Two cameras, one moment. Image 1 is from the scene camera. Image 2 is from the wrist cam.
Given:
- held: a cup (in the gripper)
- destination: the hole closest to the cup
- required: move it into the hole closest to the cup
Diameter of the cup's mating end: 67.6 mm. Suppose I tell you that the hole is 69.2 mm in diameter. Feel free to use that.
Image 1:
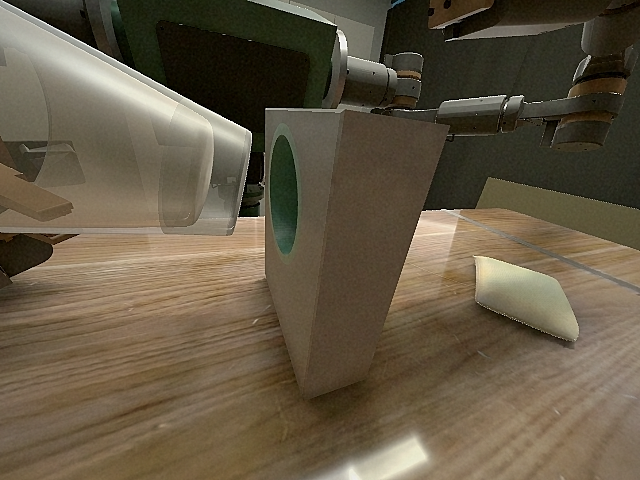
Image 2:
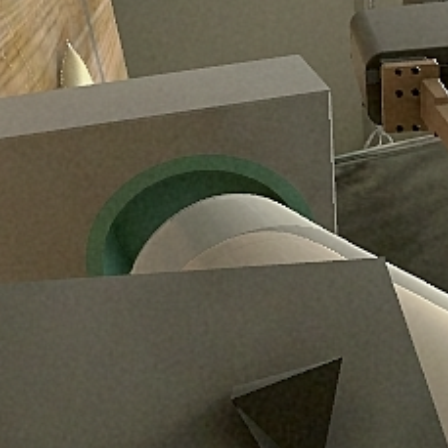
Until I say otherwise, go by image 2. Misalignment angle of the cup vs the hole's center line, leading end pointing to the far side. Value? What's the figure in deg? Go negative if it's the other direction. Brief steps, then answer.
Leading end at (223, 283)
10 mm back along its center line: (234, 303)
If it were straight, that would be at (227, 308)
The difference has a component of 2.7 px to the near side
At about 2.8 px/mm, that's 2.7 / 2.8 = 1.0 mm
Its back end leans asin(1.0 / 10) = 6° that way, so its leading end points to the far side
So: 6
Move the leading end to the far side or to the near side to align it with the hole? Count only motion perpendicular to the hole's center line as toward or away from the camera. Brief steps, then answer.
Image 2: leading end at (223, 283), hole at (204, 259)
Image 1: leading end at (241, 185), hole at (280, 197)
Let g be the gap along the axis, d the offset away from image 2's camera, and s the offset to the right in image 2
s ≈ 5.1 mm
In image 2 it looks 7.7 mm out along the axis: 0.62 g + 0.79 d - 0.02 s = 7.7
In image 1 it looks 22.0 mm out along the axis: 0.97 g - 0.21 d - 0.07 s = 22.0
Solving: g = 21.5 mm, d = -7.0 mm
So: Far side
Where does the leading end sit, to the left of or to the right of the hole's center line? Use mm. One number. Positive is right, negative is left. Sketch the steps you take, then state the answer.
Leading end at (223, 283), hole at (204, 259)
Gap along the axis ≈ 21.5 mm
Pushed straight in, it lands at (216, 240)
Its miss has a component of 14.8 px right
Scale that way ≈ 2.92 px/mm
Offset = 14.8 / 2.92 = 5.1 mm
So: 5.1
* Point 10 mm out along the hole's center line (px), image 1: (263, 197)
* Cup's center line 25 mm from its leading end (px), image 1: (193, 173)
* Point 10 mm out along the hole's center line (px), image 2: (206, 279)
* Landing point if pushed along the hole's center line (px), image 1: (278, 186)
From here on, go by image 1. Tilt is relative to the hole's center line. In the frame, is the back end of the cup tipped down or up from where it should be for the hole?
up
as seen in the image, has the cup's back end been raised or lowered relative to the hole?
it's been raised.
